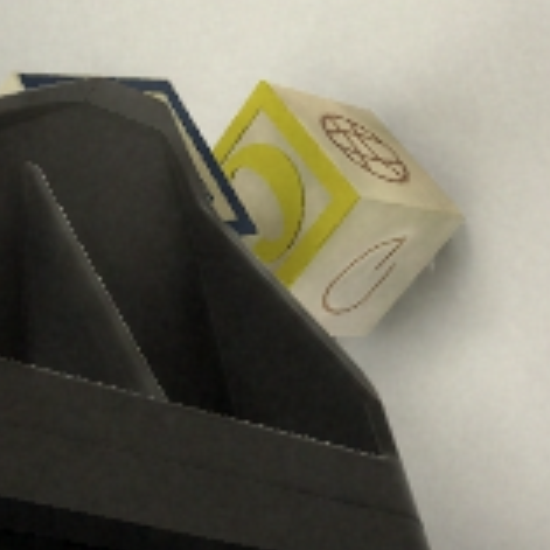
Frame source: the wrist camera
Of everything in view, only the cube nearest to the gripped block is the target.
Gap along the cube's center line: 19 mm
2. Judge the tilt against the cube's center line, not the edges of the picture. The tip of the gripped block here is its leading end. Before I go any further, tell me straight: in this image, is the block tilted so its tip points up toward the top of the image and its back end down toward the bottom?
Yes
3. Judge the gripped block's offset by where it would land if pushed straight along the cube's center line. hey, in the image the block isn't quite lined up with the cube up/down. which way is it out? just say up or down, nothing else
down
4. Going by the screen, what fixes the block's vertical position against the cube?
Bring it higher
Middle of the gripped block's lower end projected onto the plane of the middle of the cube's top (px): (247, 224)
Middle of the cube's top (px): (255, 203)
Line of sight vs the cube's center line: 44°
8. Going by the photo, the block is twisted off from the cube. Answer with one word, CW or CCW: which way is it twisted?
CW
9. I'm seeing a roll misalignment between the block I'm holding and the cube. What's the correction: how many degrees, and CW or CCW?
12° CCW
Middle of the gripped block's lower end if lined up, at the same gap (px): (168, 189)
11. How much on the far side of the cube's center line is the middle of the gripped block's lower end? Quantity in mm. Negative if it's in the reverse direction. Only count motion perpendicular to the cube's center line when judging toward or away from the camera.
1
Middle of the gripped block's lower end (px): (159, 212)
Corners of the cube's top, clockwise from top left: (261, 77), (358, 196), (250, 334), (169, 208)
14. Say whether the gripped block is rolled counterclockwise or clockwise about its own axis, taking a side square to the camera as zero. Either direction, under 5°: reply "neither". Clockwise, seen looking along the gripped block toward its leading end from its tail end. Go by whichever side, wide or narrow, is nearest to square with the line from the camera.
Counterclockwise
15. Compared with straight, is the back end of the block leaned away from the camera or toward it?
Toward the camera
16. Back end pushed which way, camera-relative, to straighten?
Away from the camera.
